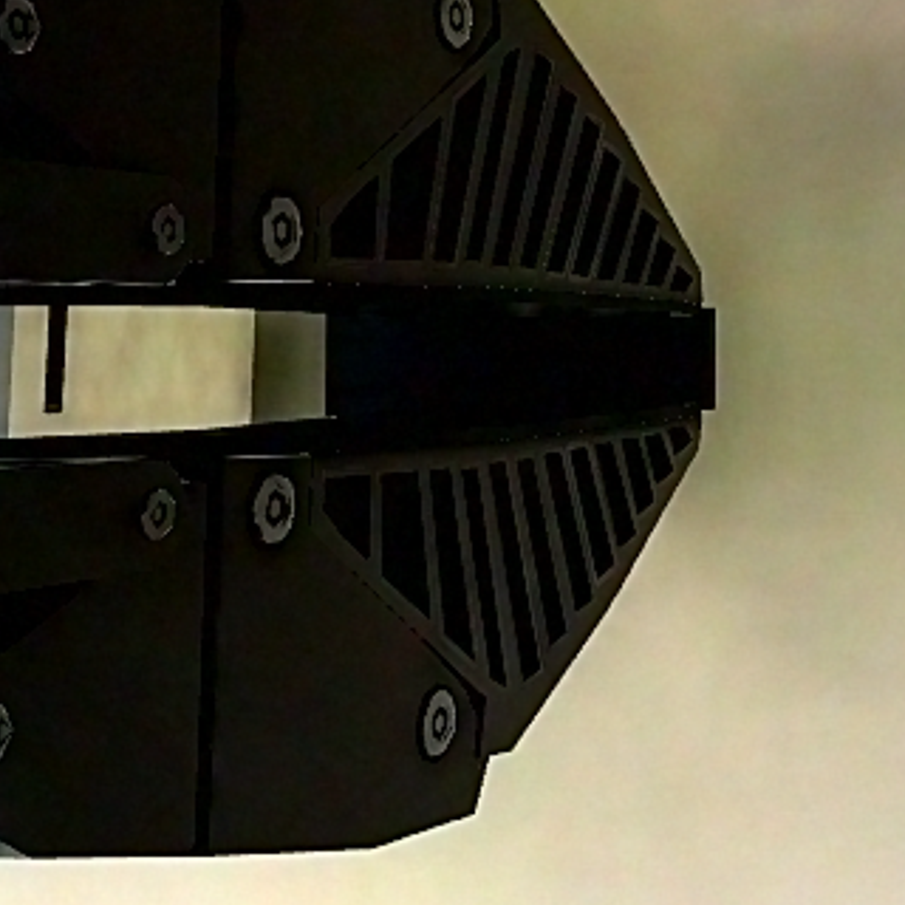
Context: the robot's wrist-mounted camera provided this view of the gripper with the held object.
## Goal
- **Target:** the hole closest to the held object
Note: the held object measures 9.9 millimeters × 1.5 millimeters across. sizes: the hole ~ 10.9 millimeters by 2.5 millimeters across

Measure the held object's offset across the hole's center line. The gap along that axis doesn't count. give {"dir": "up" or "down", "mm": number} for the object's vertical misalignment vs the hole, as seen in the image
{"dir": "down", "mm": 2}
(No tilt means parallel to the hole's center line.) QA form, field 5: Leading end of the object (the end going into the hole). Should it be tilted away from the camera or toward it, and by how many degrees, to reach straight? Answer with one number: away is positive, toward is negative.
-3°
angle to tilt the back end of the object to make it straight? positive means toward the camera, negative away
-3°
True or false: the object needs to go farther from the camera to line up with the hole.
False
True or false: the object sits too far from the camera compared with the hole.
True
